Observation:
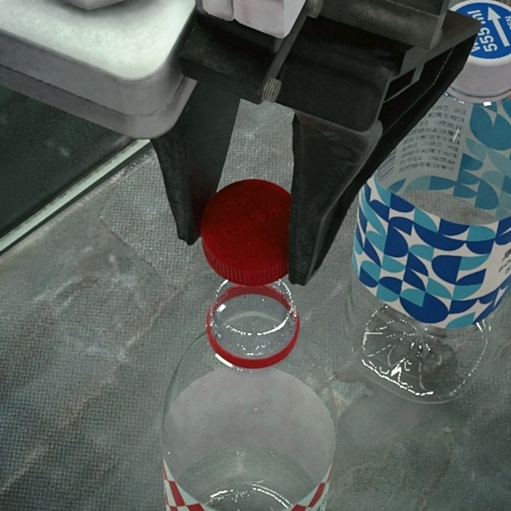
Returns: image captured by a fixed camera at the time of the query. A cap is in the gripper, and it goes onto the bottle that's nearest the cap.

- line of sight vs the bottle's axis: 33°
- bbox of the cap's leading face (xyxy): [202, 194, 305, 286]

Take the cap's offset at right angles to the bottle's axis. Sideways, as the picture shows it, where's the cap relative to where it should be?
Too far left

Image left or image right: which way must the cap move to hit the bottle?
Image right

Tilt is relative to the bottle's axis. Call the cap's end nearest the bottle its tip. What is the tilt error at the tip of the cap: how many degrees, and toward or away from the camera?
9° away from the camera

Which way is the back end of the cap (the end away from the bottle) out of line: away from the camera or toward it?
Toward it
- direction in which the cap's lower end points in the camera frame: [0.05, 0.44, 0.90]
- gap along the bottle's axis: 33.9 mm
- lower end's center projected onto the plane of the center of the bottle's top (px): x=251, y=305
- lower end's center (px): x=253, y=239

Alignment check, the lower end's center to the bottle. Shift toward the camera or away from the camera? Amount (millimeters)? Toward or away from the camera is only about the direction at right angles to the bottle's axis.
1.4 mm away

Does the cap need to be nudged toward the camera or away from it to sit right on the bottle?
Away from it

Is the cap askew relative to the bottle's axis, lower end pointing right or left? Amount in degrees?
4° right
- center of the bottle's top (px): x=253, y=301
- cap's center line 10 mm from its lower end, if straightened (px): x=254, y=218
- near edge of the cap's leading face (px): x=252, y=286
